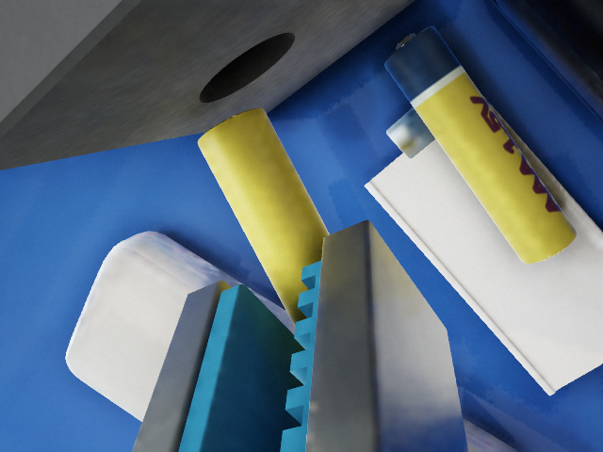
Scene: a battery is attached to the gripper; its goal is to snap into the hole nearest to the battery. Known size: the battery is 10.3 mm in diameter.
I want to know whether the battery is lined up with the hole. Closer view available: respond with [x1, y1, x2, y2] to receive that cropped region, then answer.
[100, 0, 420, 320]
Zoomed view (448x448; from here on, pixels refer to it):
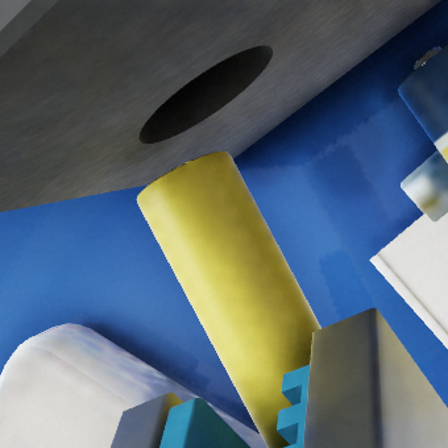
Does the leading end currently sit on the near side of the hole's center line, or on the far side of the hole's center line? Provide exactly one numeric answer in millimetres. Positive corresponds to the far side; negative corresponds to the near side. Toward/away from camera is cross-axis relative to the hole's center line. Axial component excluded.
3.5
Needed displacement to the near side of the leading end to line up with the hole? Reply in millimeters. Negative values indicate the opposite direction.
3.5
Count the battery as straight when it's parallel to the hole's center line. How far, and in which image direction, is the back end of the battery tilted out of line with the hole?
6° to the left
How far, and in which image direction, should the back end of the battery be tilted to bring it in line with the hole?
6° to the right
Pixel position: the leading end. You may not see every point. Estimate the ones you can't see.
[181, 174]
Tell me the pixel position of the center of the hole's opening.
[206, 96]
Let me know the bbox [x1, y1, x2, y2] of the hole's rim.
[139, 45, 272, 143]
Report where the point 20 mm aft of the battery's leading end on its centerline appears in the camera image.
[276, 354]
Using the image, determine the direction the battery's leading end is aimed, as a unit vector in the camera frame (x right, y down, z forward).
[-0.47, -0.88, -0.04]
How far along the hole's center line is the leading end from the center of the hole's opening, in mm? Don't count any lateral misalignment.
3.9 mm
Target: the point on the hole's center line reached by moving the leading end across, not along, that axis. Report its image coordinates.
[230, 132]
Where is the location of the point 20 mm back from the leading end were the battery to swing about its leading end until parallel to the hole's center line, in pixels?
[294, 342]
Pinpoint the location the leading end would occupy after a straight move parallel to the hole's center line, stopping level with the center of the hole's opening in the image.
[158, 140]
